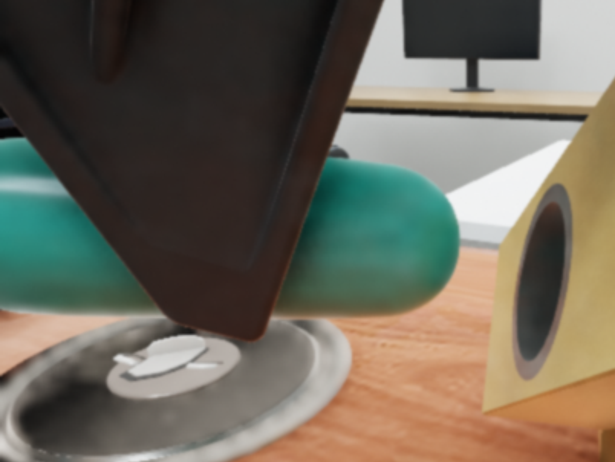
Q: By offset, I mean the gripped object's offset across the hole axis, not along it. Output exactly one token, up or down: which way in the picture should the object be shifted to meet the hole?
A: down
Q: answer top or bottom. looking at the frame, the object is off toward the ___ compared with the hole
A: top
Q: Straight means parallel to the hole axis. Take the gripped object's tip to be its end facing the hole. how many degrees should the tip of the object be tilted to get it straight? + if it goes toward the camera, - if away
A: +4°
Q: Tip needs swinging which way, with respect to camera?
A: Toward the camera.
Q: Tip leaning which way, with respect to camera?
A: Away from the camera.
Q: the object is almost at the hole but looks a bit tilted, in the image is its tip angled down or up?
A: its tip is angled up.
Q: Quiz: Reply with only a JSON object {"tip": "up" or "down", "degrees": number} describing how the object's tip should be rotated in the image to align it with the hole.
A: {"tip": "down", "degrees": 8}
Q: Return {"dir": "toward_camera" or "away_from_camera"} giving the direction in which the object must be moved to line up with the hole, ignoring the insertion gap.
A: {"dir": "away_from_camera"}
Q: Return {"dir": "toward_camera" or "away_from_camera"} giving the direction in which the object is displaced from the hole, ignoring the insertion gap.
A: {"dir": "toward_camera"}
